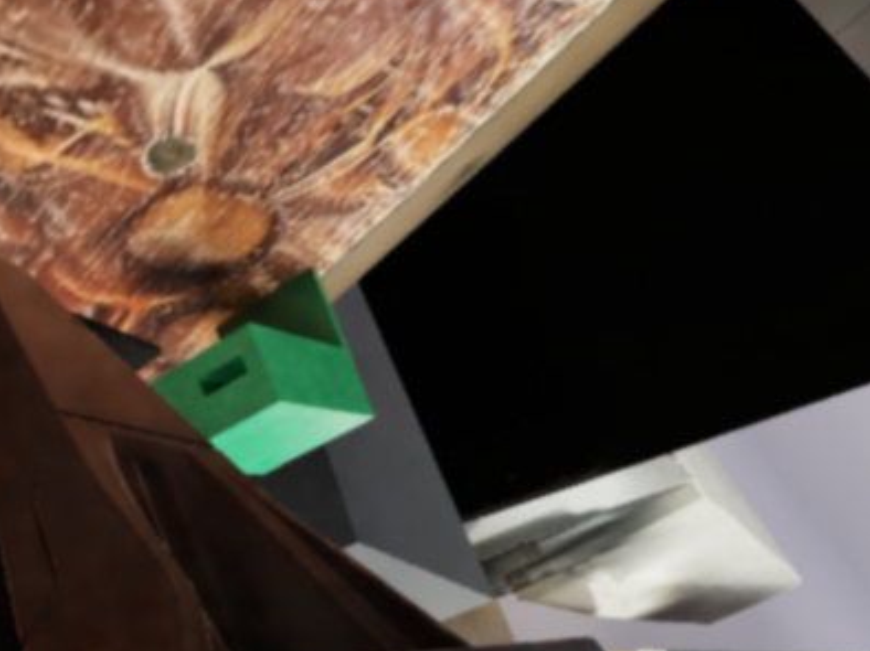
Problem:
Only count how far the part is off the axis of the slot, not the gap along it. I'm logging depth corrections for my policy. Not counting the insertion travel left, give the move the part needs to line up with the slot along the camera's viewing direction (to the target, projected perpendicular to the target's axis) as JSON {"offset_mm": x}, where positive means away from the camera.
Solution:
{"offset_mm": 1.5}
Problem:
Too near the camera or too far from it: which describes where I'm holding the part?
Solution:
Too near the camera.
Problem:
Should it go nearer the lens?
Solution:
No
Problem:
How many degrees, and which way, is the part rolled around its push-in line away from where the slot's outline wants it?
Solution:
8.1° counterclockwise.
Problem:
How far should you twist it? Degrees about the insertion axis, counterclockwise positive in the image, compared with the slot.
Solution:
-8.1
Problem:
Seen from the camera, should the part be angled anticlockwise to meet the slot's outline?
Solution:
No
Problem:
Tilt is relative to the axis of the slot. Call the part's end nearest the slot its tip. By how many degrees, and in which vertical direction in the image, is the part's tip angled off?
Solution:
6.7° down
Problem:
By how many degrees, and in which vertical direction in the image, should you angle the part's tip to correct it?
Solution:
6.7° up
